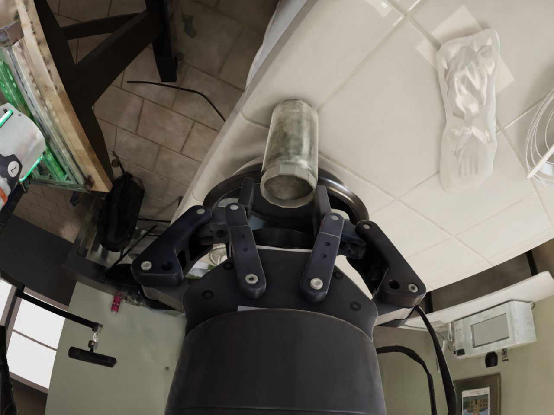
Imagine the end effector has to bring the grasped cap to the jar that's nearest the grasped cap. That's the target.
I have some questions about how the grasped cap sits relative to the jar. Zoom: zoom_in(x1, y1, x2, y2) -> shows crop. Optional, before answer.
zoom_in(210, 150, 370, 310)
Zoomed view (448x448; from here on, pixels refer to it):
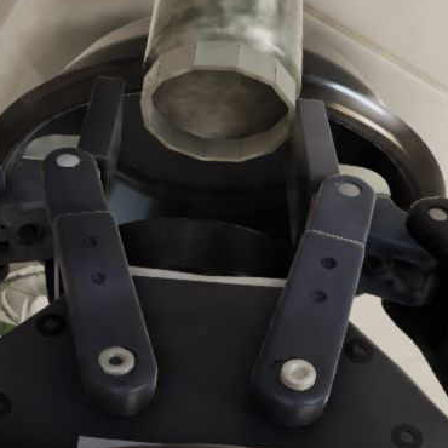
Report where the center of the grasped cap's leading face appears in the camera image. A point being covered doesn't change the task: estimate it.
[197, 255]
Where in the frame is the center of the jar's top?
[217, 117]
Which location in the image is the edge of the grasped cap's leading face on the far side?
[194, 284]
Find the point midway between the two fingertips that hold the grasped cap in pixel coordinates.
[206, 117]
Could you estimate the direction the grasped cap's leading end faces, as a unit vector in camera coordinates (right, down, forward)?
[0.10, -0.89, 0.43]
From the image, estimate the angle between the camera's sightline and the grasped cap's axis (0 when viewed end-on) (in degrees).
71 degrees
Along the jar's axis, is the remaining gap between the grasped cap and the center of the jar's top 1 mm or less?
no
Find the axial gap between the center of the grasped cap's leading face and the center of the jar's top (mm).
37.1 mm
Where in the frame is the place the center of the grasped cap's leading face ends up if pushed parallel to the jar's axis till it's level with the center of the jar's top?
[210, 123]
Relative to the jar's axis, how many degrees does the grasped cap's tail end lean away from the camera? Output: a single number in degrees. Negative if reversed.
9
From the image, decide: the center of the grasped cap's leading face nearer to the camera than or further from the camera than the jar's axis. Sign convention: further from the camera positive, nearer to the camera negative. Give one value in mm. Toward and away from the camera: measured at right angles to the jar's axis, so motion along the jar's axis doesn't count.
2.9
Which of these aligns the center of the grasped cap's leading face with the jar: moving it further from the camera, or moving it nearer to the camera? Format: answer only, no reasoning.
nearer
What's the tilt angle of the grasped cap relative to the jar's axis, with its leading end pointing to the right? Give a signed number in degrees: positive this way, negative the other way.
0
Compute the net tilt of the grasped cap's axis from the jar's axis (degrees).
9 degrees
